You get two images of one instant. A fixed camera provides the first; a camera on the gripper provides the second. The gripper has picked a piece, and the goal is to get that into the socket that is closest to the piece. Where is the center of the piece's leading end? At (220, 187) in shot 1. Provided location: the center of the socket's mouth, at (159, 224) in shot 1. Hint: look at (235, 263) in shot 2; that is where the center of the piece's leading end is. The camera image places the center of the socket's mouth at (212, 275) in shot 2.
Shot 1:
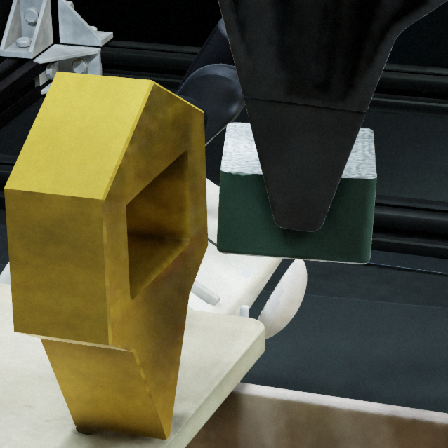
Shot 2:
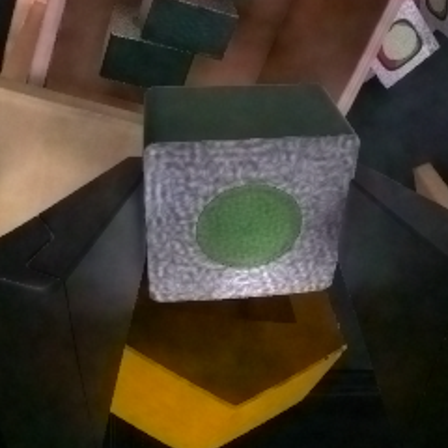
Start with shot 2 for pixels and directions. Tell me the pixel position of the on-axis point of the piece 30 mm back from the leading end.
(241, 142)
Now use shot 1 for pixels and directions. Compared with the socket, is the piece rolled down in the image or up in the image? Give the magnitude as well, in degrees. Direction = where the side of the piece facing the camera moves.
Up, 2°
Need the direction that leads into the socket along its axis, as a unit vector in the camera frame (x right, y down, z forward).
[-0.91, -0.12, 0.39]
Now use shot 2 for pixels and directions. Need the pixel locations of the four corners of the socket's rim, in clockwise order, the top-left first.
(132, 224), (275, 251), (297, 324), (133, 303)
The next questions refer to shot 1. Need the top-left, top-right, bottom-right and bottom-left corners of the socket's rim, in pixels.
(125, 203), (187, 148), (190, 242), (130, 303)
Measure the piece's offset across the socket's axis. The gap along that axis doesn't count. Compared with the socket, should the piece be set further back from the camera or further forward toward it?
Further back
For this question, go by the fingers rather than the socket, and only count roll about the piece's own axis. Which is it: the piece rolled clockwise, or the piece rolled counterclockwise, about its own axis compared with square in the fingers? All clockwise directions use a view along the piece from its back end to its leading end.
Counterclockwise
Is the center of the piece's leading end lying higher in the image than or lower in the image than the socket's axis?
Higher
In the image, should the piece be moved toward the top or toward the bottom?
Bottom
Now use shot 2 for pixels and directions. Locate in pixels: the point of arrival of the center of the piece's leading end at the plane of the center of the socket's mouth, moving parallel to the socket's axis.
(210, 308)
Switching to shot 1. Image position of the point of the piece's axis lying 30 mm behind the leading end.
(342, 193)
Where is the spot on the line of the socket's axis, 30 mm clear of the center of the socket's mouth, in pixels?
(272, 237)
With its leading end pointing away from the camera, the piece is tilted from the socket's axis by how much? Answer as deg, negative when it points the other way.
-19
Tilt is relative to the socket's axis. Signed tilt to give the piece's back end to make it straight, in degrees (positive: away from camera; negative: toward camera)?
-19°
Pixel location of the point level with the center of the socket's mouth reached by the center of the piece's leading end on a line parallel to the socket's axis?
(161, 180)
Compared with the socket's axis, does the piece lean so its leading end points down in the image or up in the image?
Down
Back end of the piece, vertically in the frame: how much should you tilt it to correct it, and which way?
3°, down
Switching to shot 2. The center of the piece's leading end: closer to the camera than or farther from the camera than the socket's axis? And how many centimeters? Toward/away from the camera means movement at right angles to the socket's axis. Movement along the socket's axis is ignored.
Closer, 1.07 cm
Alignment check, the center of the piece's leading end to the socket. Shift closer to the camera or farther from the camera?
Farther
